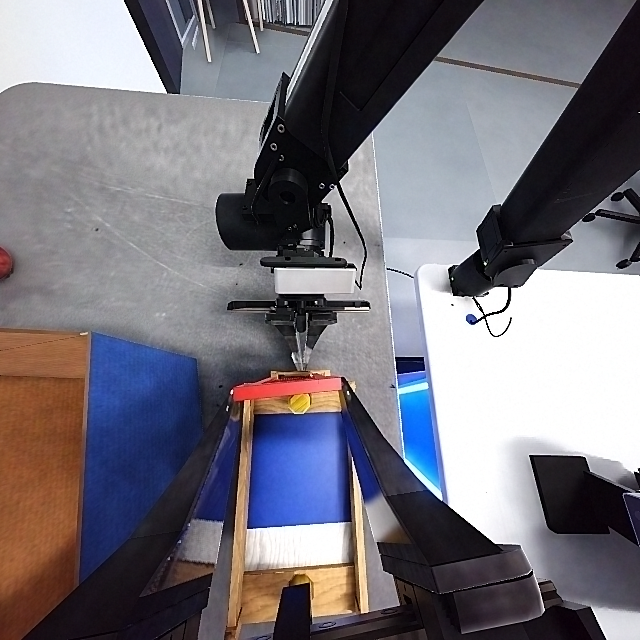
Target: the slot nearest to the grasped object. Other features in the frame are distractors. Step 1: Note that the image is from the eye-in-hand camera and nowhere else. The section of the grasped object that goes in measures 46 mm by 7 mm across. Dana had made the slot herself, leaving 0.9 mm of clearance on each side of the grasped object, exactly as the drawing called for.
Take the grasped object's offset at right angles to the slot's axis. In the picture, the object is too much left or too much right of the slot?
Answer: Too much left

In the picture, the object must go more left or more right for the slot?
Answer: More right

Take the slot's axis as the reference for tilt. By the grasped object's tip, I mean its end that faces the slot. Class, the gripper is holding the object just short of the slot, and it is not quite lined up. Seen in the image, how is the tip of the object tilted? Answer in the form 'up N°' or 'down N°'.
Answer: up 5.0°

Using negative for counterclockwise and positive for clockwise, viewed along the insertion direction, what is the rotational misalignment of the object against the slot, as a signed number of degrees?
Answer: -3.9°
